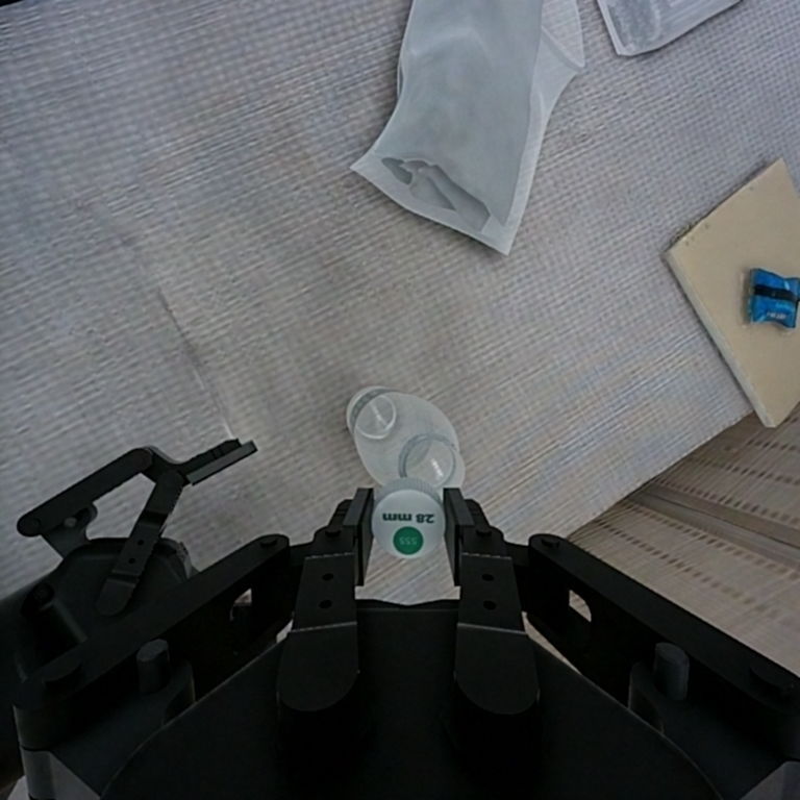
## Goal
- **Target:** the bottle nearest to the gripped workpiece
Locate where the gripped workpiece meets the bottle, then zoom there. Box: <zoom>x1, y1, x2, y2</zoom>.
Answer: <zoom>320, 440, 520, 640</zoom>
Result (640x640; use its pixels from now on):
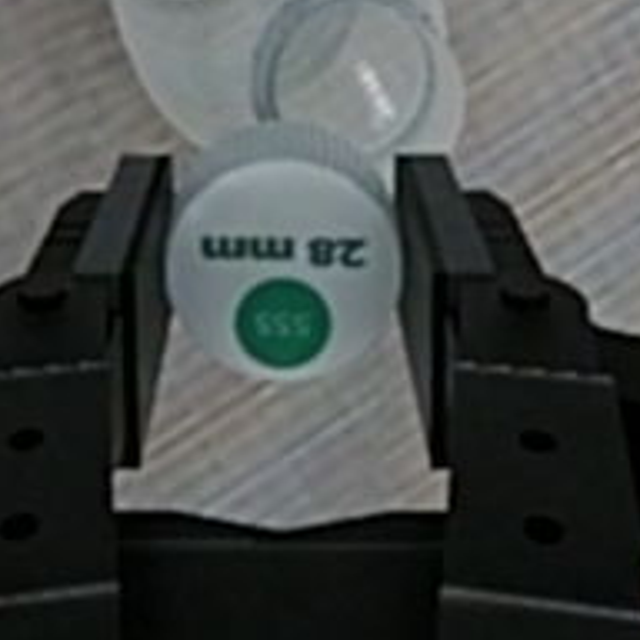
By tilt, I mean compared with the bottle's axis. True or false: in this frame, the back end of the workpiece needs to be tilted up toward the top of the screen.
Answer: True
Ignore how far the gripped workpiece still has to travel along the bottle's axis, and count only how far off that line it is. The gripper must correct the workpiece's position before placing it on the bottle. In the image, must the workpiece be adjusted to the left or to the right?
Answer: To the right
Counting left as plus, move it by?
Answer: -16 mm
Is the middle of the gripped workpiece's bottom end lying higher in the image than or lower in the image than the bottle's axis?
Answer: Lower
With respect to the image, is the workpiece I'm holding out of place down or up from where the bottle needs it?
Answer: down
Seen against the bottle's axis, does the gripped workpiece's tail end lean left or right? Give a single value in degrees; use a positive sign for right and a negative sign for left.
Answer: -13
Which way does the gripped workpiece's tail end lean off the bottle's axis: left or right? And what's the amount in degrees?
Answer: 13° left
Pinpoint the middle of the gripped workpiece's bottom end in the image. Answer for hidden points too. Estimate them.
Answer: (283, 226)
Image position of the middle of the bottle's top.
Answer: (380, 105)
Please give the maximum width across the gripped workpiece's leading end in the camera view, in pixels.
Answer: 225
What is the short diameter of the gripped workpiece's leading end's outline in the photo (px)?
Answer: 214
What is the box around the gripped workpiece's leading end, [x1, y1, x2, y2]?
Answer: [171, 118, 395, 332]
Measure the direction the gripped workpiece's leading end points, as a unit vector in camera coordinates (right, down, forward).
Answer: [0.02, -0.11, 0.99]
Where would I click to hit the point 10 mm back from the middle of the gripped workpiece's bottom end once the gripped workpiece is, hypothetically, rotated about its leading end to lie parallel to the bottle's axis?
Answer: (301, 254)
